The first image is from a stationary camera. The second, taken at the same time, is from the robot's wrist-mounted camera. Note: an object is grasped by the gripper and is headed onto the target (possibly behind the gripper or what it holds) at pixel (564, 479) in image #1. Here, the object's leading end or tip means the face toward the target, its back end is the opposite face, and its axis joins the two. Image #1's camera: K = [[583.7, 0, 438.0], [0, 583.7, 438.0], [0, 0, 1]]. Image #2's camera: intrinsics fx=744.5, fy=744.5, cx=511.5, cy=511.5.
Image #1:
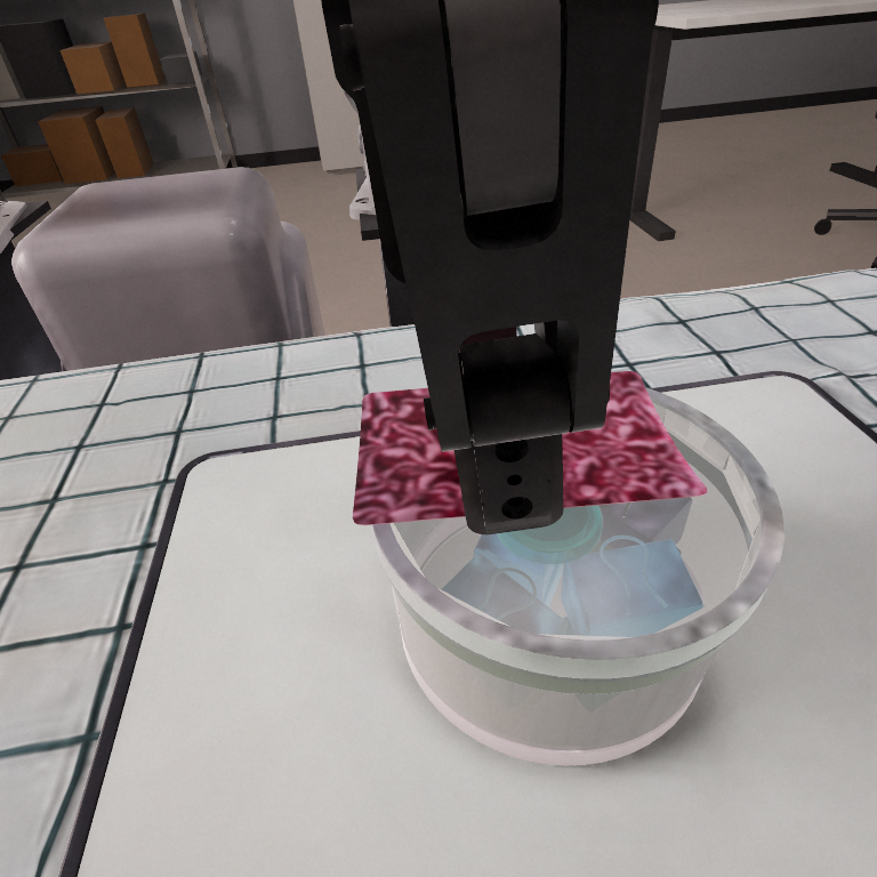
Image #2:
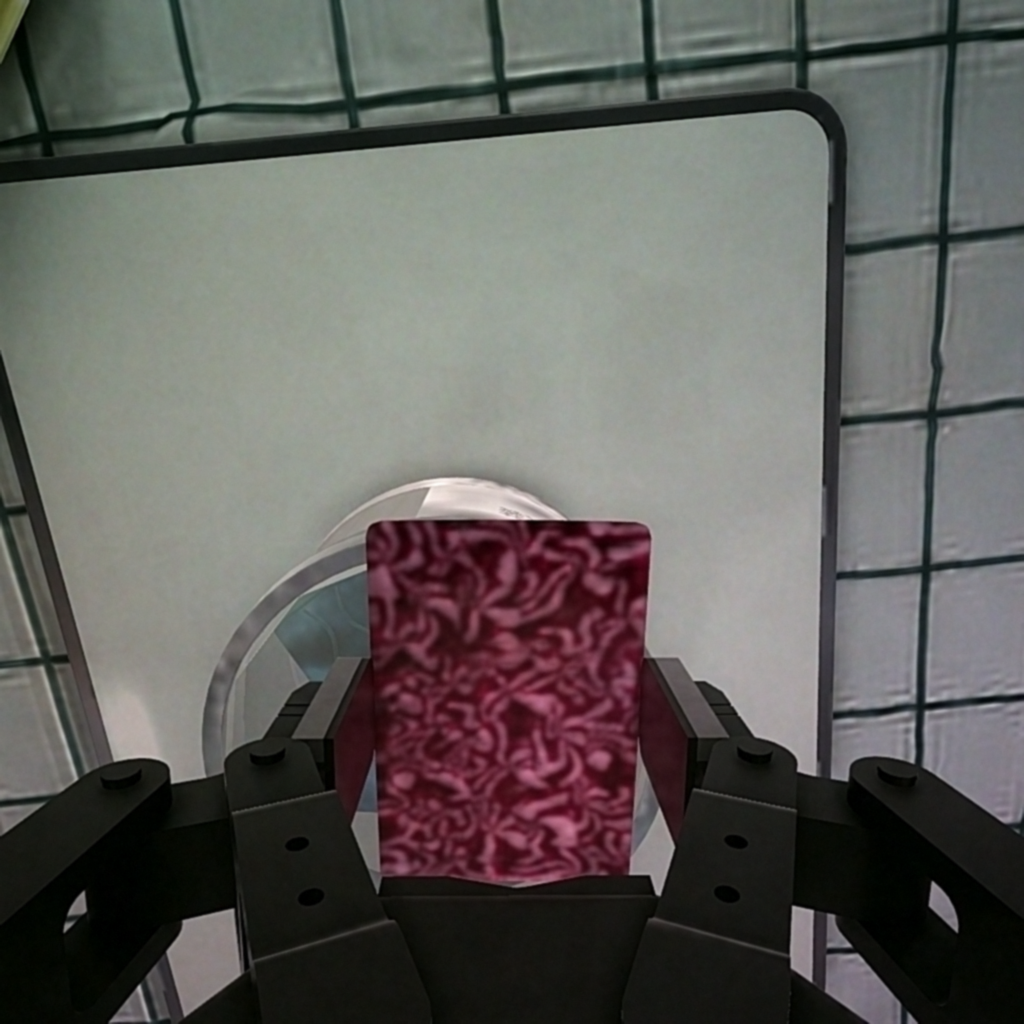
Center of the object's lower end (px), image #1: [514, 446]
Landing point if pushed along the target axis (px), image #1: [513, 448]
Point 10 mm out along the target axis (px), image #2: [435, 784]
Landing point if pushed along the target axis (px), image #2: [504, 710]
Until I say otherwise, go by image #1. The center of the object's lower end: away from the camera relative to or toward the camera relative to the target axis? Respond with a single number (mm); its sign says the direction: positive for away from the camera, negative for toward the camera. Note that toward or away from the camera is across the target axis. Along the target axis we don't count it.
11.3
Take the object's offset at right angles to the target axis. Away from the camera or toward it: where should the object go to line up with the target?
Toward it
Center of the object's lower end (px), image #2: [504, 713]
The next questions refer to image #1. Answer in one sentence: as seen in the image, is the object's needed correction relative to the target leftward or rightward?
Its needed correction is rightward.
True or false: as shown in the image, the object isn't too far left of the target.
False
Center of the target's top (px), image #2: [439, 756]
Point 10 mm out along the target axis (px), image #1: [567, 450]
